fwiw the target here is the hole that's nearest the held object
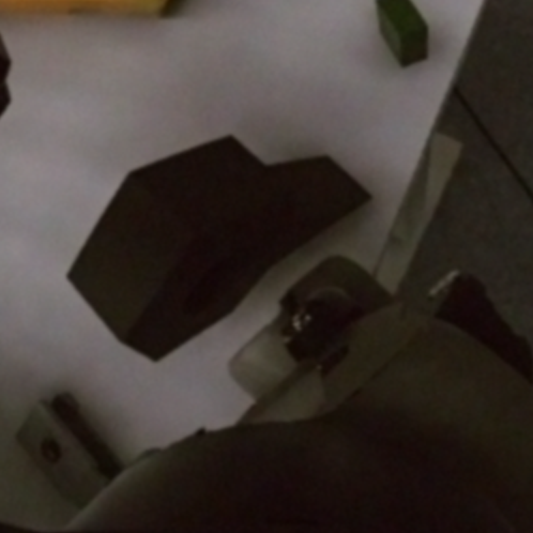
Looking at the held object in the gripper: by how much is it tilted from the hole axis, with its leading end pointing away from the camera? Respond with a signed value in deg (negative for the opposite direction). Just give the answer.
-12.7

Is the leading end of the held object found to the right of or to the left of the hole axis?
Left

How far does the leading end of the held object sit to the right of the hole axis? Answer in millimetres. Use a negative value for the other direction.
-2

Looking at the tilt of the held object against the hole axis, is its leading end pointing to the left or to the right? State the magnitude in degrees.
0.4° left

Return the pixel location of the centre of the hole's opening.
(217, 283)

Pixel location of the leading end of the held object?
(255, 335)

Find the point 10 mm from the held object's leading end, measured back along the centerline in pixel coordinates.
(278, 359)

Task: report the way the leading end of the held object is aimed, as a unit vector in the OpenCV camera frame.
[-0.68, -0.72, -0.14]

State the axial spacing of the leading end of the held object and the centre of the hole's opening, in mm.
21

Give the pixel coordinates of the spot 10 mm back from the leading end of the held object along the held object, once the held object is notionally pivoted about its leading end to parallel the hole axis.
(278, 359)

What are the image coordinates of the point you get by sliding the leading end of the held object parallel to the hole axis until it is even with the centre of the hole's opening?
(210, 287)
